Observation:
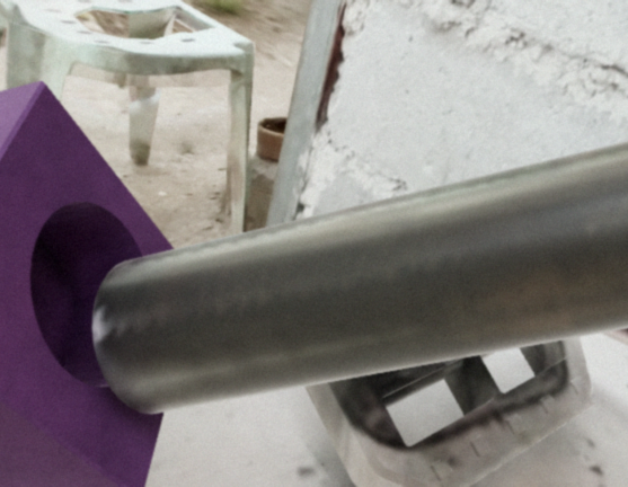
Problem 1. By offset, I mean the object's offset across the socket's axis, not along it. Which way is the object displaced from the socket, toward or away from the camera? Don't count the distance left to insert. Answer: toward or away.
away

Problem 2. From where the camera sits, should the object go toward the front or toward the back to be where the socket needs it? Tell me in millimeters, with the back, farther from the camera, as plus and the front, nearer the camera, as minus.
-6 mm

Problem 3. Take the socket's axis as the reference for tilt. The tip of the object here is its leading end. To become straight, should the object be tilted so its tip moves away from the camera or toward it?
It should be tilted so its tip moves toward the camera.

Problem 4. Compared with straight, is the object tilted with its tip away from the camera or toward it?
It's tilted with its tip away from the camera.

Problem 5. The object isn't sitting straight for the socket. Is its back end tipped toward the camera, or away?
Toward

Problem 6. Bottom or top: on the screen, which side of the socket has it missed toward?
bottom

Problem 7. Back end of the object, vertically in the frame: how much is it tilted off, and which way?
2°, up

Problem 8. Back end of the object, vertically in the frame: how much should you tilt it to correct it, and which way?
2°, down

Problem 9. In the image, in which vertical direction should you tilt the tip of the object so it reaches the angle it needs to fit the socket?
Up
